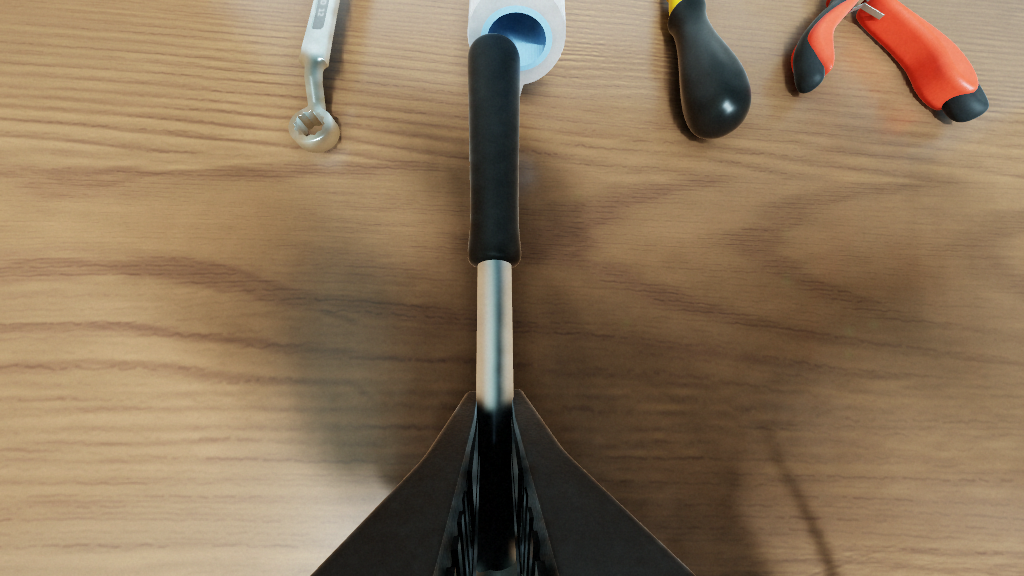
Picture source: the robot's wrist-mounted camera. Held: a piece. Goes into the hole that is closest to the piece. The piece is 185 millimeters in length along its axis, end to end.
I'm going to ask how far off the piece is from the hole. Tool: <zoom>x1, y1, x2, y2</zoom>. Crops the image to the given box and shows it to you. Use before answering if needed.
<zoom>360, 0, 640, 280</zoom>
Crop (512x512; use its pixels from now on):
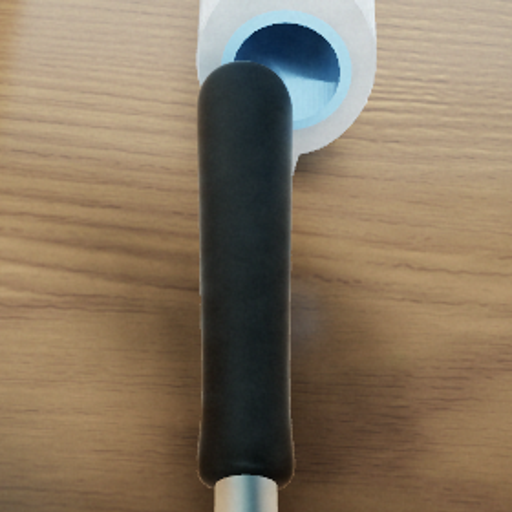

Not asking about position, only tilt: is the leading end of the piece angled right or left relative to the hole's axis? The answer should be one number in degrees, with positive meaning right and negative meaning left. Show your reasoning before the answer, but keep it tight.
Leading end at (245, 92)
50 mm back along its center line: (244, 306)
If it were straight, that would be at (238, 304)
The difference has a component of 5.7 px right
At about 5.49 px/mm, that's 5.7 / 5.49 = 1.0 mm
Its rear end leans asin(1.0 / 50) = 1° that way, so its leading end points left
=> -1

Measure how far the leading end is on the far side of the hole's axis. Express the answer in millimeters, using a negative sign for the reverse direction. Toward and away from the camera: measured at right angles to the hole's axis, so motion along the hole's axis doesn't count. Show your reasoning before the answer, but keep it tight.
Leading end at (245, 92), hole at (286, 75)
Gap along the axis ≈ 0.5 mm
Pushed straight in, it lands at (245, 90)
Its miss has a component of 16.9 px to the far side
Scale that way ≈ 5.13 px/mm
Offset = 16.9 / 5.13 = 3.3 mm
=> 3.3

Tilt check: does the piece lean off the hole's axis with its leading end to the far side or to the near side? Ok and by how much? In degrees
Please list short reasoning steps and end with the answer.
If it were straight, the piece would be seen about 37° from end-on
It's seen about 38° from end-on
Its rear end leans 38 - 37 = 1° to the far side, so its leading end points to the near side
=> 1° to the near side

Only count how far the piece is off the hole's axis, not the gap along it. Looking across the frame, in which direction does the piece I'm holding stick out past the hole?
To the left.
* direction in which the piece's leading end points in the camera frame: [-0.01, -0.97, 0.24]
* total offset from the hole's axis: 8.9 mm
